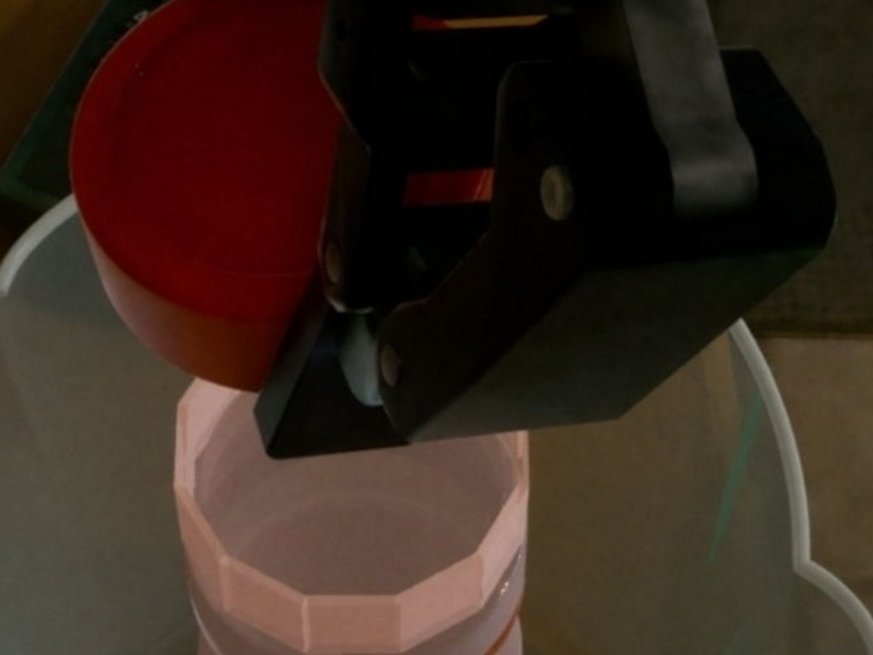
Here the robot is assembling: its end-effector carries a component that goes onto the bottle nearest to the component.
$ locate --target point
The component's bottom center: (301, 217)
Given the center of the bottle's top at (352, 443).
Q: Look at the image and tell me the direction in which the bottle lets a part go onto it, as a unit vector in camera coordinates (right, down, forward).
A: [-0.04, 0.54, 0.84]
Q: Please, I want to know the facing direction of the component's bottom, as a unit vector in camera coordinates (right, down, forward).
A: [0.06, 0.54, 0.84]
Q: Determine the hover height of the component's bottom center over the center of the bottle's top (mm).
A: 22.6
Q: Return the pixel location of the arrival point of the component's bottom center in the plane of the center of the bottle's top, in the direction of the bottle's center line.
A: (306, 306)
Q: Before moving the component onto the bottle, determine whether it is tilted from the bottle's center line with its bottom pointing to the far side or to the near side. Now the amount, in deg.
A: 0.7° to the near side
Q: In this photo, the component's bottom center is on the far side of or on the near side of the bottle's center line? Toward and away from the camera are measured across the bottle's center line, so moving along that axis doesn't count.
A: Far side
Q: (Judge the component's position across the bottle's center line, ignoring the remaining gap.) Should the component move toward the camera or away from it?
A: toward
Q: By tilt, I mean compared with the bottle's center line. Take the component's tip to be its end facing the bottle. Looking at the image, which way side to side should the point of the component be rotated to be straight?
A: Left
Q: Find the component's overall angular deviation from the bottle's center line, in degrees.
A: 5.5
